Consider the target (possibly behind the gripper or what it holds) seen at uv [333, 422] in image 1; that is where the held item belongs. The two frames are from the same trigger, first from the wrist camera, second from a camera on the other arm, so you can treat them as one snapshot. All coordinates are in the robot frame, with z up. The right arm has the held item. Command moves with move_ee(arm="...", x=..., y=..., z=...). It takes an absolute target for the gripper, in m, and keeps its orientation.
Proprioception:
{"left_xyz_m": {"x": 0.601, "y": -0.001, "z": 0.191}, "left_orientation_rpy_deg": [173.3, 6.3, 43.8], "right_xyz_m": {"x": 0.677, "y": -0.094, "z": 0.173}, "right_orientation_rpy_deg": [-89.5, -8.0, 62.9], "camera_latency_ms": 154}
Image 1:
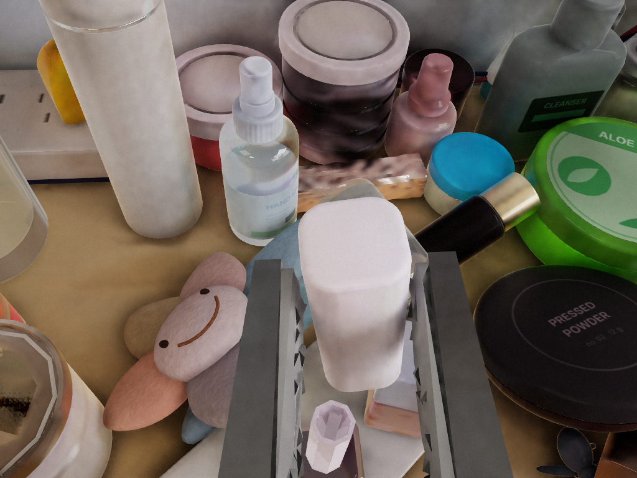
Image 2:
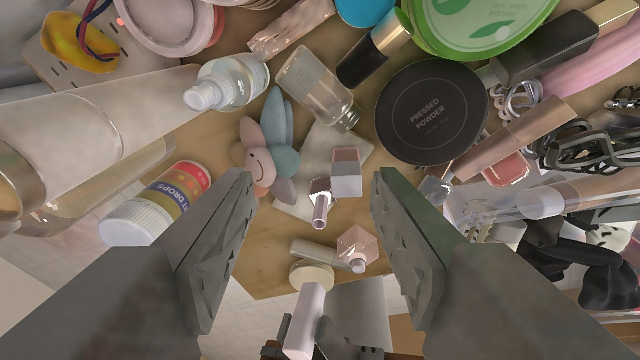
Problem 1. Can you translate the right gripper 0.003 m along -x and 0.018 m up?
move_ee(arm="right", x=0.674, y=-0.094, z=0.191)

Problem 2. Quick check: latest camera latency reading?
154 ms
